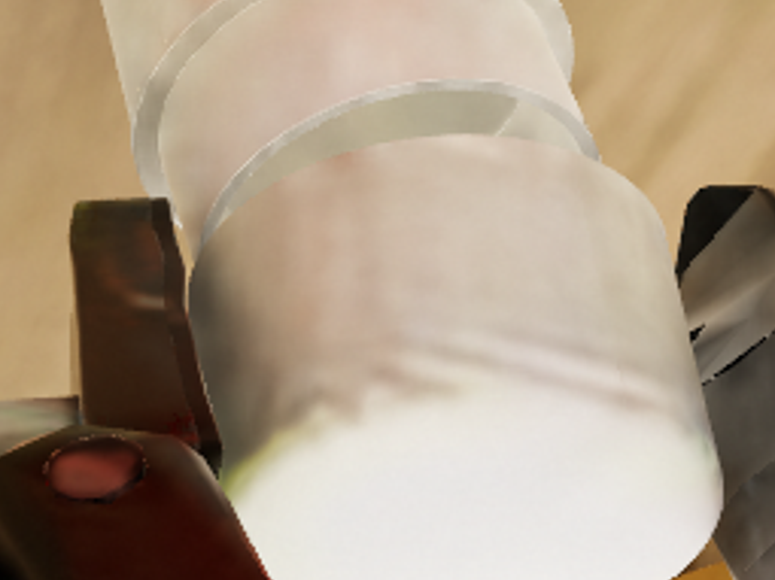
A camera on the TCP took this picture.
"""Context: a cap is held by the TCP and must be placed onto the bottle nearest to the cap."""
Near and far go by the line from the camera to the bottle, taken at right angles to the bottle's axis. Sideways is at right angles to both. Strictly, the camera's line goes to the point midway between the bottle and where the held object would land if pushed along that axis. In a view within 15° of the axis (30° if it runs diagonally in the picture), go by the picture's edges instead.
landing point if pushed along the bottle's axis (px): x=402, y=227
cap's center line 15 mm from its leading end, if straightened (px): x=489, y=459
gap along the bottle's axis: 5 mm

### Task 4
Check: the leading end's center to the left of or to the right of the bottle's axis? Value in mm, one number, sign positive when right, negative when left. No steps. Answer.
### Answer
0
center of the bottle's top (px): x=399, y=230
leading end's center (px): x=424, y=283
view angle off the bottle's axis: 52°

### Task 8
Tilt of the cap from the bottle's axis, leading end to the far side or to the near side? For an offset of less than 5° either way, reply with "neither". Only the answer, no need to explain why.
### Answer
neither

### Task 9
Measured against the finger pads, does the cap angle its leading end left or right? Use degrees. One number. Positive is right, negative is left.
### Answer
-1

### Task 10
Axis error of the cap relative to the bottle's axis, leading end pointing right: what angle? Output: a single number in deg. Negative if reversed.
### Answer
9

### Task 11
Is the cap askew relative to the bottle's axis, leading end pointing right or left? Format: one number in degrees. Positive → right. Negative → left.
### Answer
9
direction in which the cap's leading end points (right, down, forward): [0.00, -0.75, 0.66]
